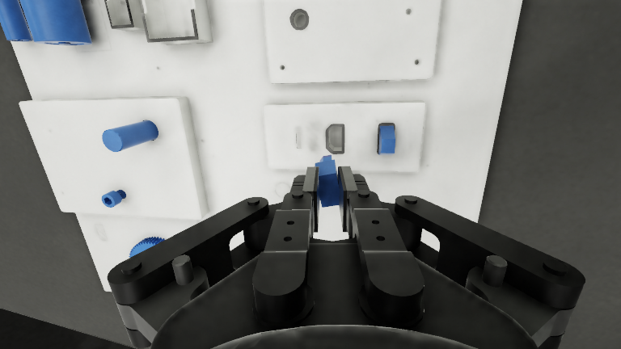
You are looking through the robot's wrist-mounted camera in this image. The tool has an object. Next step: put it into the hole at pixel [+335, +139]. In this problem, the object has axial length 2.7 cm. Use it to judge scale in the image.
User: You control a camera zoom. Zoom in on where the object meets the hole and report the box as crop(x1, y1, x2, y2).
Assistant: crop(270, 110, 370, 210)
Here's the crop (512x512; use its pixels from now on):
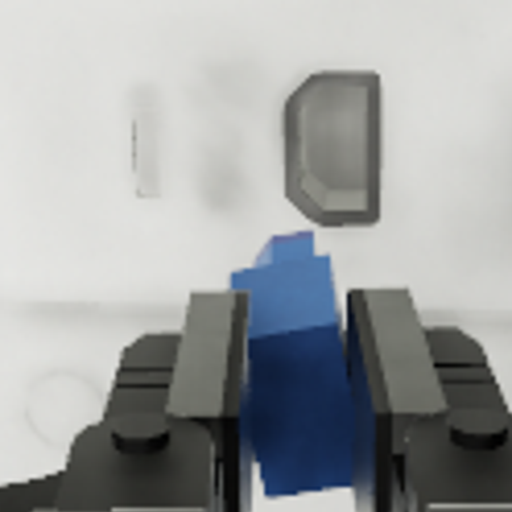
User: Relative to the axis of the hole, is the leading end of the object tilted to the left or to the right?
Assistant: left
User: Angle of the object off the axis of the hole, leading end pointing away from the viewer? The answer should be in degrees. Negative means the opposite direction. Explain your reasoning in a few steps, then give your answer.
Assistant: Leading end at [294, 297]
20 mm back along its center line: [298, 379]
If it were straight, that would be at [275, 355]
The difference has a component of 16.8 px away from the viewer
At about 8.13 px/mm, that's 16.8 / 8.13 = 2.1 mm
Its tail end leans asin(2.1 / 20) = 6° that way, so its leading end points toward the viewer
Answer: -6
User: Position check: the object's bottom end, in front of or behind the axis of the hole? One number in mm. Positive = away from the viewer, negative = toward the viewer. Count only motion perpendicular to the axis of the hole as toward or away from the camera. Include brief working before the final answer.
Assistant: Leading end at [294, 297], hole at [332, 150]
Gap along the axis ≈ 35.2 mm
Pushed straight in, it lands at [319, 219]
Its miss has a component of 69.5 px away from the viewer
Scale that way ≈ 6.58 px/mm
Offset = 69.5 / 6.58 = 10.6 mm
Answer: 10.6
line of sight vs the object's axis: 28°
